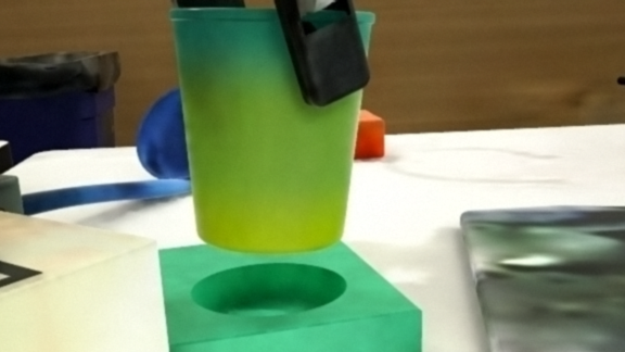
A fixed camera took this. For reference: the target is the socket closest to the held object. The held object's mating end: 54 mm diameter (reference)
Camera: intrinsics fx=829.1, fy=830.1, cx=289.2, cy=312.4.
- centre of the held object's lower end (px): (270, 237)
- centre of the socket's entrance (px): (268, 287)
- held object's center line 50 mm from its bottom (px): (271, 91)
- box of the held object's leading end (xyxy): [198, 222, 342, 256]
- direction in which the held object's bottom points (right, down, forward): [-0.02, 0.95, 0.32]
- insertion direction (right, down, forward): [0.05, 0.93, 0.36]
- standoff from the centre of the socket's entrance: 20.9 mm
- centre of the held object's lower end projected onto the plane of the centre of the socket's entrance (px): (273, 293)
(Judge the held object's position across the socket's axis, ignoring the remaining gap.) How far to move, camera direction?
7.0 mm away from the camera.
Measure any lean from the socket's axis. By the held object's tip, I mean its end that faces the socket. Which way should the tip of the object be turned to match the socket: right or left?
Right
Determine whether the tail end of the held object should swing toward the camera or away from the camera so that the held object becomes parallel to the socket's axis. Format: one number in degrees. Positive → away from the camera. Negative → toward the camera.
-3
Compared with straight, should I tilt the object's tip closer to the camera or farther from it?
Farther from the camera.
